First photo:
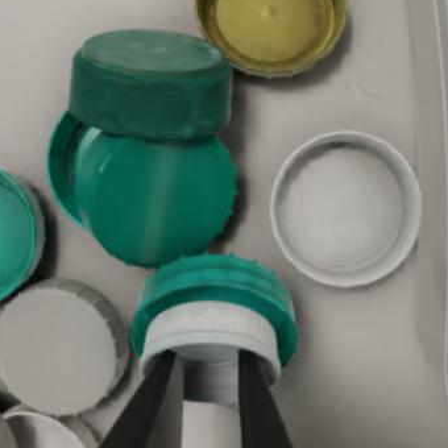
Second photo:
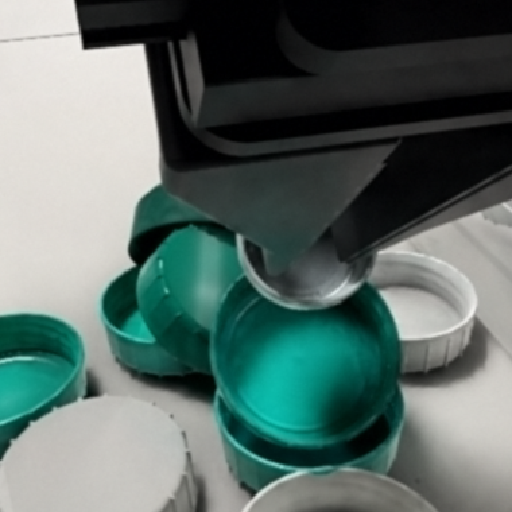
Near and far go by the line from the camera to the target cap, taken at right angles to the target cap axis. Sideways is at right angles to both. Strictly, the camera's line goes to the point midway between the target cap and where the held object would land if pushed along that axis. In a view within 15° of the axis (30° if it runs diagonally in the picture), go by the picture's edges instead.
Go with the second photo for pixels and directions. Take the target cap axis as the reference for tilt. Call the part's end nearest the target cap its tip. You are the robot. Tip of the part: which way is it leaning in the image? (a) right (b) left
b

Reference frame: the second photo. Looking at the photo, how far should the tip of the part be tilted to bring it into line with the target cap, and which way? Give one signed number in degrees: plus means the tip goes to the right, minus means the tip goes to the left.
5.4°

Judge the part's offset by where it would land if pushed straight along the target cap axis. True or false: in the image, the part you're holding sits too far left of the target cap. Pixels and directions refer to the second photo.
True

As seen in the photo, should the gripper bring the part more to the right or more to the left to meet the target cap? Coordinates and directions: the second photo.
It should bring it more to the right.

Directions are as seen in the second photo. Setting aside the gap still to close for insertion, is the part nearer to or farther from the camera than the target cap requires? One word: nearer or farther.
farther

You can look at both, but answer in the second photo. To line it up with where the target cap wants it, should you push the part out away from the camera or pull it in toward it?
Pull in

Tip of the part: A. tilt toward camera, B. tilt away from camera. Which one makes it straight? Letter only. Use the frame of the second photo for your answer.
A

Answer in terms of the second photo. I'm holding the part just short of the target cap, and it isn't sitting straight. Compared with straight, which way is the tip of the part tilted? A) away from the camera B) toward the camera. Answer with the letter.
A

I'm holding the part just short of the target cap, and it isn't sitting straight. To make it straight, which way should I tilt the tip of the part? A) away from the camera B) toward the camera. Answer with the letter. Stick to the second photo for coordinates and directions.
B
